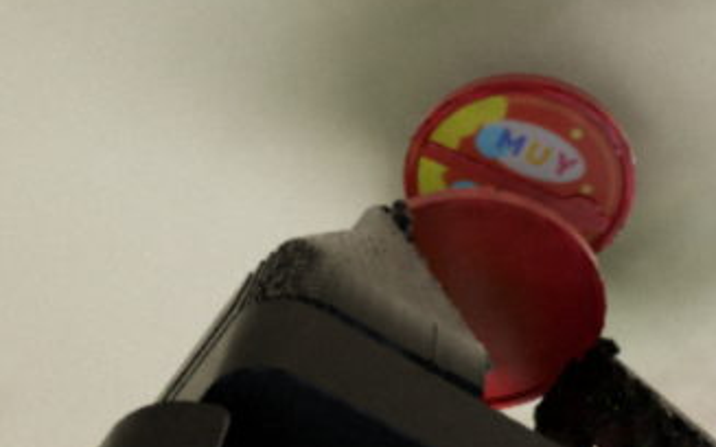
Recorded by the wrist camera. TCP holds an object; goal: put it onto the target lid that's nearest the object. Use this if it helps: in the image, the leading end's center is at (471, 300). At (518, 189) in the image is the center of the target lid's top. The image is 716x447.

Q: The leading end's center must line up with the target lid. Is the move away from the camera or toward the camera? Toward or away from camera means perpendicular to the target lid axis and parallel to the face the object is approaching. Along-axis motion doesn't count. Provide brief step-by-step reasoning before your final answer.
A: Leading end at (471, 300), target lid at (518, 189)
Gap along the axis ≈ 29.2 mm
Pushed straight on, it lands at (484, 213)
Its miss has a component of 27.0 px away from the camera
Scale that way ≈ 3.82 px/mm
Offset = 27.0 / 3.82 = 7.1 mm
Answer: toward
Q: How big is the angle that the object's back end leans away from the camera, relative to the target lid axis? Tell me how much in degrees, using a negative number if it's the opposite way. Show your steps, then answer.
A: If it were straight, the object would be seen about 41° from end-on
It's seen about 37° from end-on
Its back end leans 41 - 37 = 4° toward the camera, so its leading end points away from the camera
Answer: -4
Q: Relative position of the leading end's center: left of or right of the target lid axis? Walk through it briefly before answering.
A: Leading end at (471, 300), target lid at (518, 189)
Gap along the axis ≈ 29.2 mm
Pushed straight on, it lands at (484, 213)
Its miss has a component of 31.1 px left
Scale that way ≈ 4.6 px/mm
Offset = 31.1 / 4.6 = 6.8 mm
Answer: left
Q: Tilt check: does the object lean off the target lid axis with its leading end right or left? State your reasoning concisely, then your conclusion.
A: Leading end at (471, 300)
10 mm back along its center line: (470, 333)
If it were straight, that would be at (466, 336)
The difference has a component of 3.1 px right
At about 5.54 px/mm, that's 3.1 / 5.54 = 0.6 mm
Its back end leans asin(0.6 / 10) = 3° that way, so its leading end points left
Answer: left
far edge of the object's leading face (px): (462, 395)
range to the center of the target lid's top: 17.3 cm
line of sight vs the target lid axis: 33°
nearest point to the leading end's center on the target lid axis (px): (510, 275)
